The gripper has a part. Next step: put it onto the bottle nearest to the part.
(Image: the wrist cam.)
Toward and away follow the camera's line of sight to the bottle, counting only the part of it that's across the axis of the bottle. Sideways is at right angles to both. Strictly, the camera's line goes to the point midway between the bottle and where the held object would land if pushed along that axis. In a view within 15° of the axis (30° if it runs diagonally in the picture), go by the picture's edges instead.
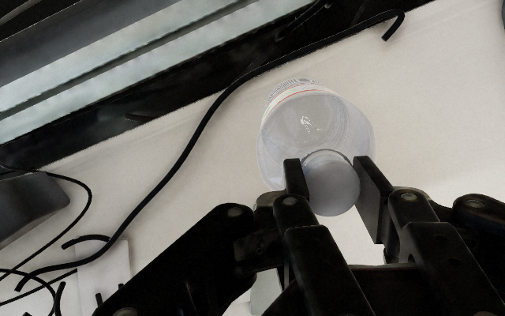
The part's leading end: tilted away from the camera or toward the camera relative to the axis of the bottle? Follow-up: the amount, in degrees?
Toward, 1°

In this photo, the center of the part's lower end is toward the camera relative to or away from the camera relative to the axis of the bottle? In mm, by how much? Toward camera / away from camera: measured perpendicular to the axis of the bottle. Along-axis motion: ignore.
Away, 1.9 mm

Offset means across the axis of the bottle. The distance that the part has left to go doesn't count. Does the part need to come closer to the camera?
Yes.
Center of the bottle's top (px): (323, 170)
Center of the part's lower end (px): (323, 177)
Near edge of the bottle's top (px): (313, 147)
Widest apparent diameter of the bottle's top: 51 px
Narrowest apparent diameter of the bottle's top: 48 px
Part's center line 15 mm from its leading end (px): (329, 188)
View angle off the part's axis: 21°
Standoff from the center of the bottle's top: 3.7 mm
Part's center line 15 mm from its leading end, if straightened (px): (328, 188)
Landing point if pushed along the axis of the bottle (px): (322, 174)
